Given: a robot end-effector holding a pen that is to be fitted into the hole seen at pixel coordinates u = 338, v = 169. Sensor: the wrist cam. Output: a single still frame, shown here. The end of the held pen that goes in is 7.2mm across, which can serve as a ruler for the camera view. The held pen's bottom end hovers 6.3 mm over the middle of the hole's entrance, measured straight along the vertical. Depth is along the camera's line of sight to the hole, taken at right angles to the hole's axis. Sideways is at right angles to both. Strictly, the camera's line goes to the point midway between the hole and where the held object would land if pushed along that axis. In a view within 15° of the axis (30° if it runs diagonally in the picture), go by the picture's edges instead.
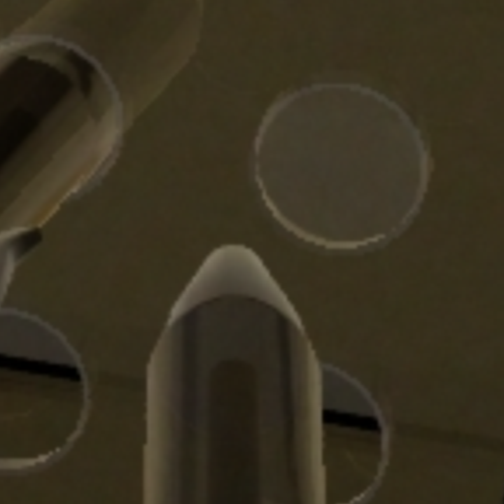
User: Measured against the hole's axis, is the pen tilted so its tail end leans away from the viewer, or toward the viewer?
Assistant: away

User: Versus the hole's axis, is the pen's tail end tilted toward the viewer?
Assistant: no

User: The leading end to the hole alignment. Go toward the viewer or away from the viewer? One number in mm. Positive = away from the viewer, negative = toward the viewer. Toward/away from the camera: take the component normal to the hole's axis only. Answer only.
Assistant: -7.0

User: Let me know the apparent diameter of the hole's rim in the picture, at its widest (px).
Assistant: 166

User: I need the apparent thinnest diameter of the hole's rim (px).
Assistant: 158

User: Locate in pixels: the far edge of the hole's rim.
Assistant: (306, 242)

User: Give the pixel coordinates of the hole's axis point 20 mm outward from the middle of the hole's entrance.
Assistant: (304, 252)

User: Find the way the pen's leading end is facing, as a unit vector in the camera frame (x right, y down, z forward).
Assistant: [0.01, -0.30, 0.95]

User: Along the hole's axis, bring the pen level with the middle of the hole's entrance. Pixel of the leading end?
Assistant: (245, 239)

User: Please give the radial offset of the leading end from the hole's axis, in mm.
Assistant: 7.9
